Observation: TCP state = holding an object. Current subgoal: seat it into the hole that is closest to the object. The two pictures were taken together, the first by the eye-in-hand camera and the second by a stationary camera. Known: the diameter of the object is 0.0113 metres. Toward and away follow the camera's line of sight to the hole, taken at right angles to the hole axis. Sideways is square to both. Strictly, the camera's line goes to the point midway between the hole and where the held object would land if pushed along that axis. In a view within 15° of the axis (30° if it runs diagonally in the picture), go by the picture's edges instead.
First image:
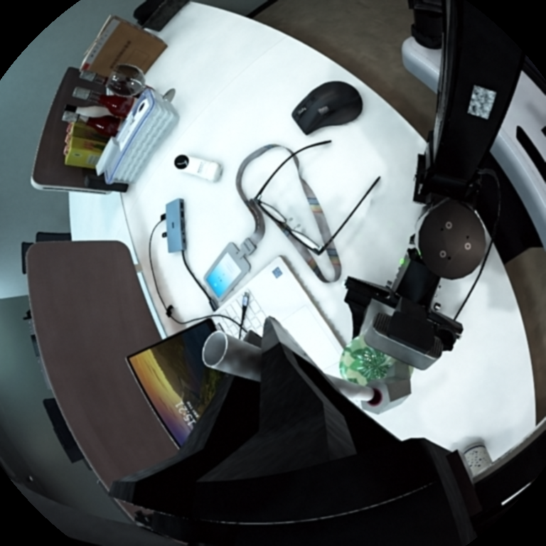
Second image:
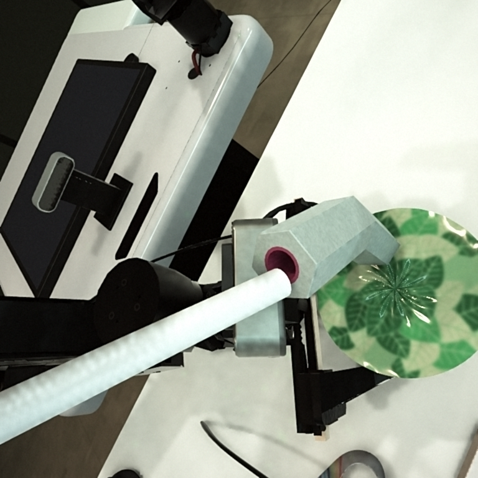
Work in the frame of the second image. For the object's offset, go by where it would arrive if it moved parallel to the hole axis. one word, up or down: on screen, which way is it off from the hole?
down
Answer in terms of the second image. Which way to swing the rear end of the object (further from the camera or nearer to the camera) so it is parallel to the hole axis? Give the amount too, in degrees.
nearer, 12.9°
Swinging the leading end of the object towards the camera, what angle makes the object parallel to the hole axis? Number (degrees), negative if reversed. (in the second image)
-12.9
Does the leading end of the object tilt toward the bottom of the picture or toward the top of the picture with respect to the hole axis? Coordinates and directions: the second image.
down
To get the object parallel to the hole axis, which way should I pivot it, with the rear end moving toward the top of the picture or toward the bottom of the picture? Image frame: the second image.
down
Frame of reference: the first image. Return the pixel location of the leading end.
(367, 394)
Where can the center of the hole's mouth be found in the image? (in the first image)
(374, 397)
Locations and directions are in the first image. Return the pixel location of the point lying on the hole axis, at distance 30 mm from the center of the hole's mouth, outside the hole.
(355, 402)
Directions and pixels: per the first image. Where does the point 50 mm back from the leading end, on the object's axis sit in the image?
(346, 389)
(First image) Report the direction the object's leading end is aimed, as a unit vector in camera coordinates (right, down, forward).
[0.61, 0.50, 0.62]
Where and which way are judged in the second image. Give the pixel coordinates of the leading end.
(280, 282)
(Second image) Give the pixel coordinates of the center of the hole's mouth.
(281, 265)
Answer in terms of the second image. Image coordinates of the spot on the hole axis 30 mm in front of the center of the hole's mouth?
(229, 299)
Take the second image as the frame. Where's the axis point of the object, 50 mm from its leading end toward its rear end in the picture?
(156, 342)
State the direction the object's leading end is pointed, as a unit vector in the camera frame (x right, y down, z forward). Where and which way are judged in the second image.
[0.81, -0.30, 0.50]
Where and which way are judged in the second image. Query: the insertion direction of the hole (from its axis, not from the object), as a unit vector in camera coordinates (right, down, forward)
[0.64, -0.31, 0.70]
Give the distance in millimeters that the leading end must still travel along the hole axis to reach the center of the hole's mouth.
4 mm
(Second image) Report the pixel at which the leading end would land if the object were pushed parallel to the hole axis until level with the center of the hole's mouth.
(286, 278)
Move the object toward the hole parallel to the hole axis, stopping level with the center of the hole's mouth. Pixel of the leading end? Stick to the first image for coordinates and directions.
(369, 393)
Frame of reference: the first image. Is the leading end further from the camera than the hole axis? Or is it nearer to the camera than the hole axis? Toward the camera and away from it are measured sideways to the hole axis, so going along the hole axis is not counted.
further
